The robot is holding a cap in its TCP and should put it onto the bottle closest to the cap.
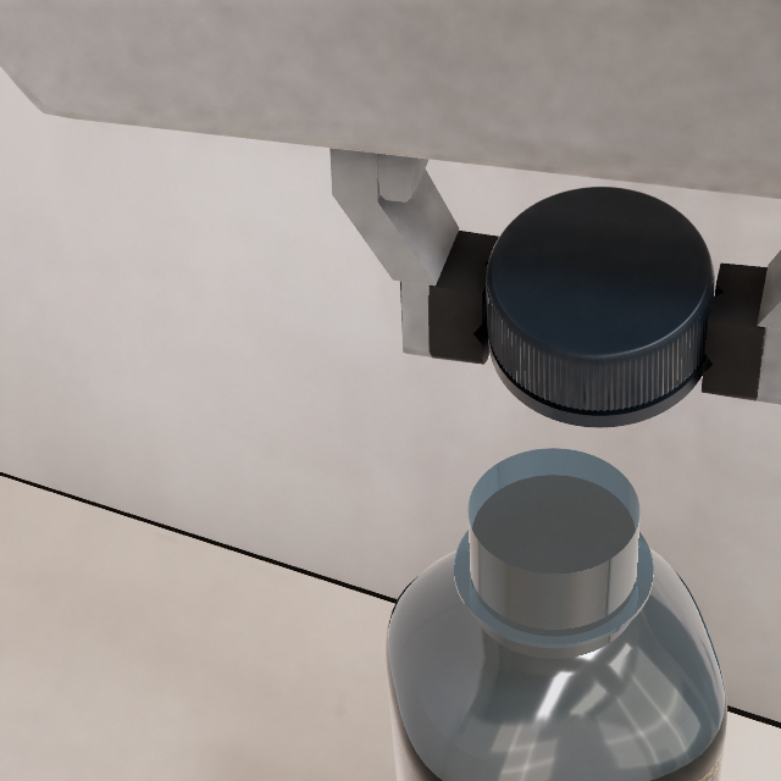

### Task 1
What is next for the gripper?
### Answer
Tilt the cap's upper end 10° farther from the camera, pivoting on its leading end. Move the cap 8.0 mm left and 1.8 mm closer to the camera. Then guide it straight on.
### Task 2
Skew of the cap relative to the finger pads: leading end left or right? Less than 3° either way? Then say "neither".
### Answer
neither
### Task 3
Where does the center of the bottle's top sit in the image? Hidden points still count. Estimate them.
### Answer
(553, 509)
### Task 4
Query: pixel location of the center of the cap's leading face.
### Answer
(599, 336)
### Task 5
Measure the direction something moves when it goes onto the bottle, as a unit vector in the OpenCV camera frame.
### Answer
[0.06, 0.72, 0.69]
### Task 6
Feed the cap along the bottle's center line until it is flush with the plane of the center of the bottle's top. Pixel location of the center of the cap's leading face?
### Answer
(596, 502)
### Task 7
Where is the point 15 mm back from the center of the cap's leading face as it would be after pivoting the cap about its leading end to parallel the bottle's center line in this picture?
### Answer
(601, 271)
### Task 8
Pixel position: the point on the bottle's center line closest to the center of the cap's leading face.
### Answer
(554, 342)
